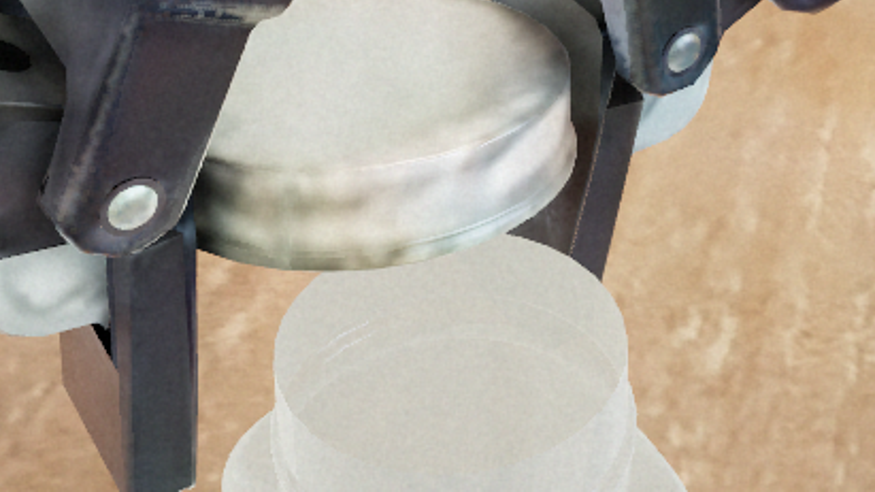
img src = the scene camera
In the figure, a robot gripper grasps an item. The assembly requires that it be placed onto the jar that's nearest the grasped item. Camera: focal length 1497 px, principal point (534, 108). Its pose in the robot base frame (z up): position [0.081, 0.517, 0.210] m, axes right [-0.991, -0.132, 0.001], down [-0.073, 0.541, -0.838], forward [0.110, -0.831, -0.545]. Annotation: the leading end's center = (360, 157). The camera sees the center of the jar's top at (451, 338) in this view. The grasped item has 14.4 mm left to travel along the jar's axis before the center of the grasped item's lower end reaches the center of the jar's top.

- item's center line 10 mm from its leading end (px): (353, 70)
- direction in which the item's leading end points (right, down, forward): [0.02, 0.90, 0.44]
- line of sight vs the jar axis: 48°
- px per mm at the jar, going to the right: 9.7
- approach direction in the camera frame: [0.00, 0.84, 0.55]
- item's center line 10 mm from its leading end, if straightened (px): (354, 76)
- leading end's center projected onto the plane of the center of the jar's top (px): (368, 265)
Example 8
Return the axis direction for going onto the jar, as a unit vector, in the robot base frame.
[0.00, 0.00, -1.00]
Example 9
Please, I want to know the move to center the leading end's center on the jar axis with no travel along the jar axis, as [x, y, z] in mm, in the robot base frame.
[-11.1, 10.5, 0.0]
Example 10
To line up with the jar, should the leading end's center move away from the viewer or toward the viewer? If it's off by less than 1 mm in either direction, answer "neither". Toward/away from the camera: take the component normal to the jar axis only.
toward
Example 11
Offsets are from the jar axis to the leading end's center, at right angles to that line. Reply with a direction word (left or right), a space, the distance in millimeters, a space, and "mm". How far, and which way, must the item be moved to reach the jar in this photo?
right 8.3 mm
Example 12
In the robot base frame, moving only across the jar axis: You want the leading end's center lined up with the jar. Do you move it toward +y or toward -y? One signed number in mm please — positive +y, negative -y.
10.5
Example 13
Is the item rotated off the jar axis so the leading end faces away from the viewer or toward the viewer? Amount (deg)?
toward, 7°
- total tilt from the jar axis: 7°
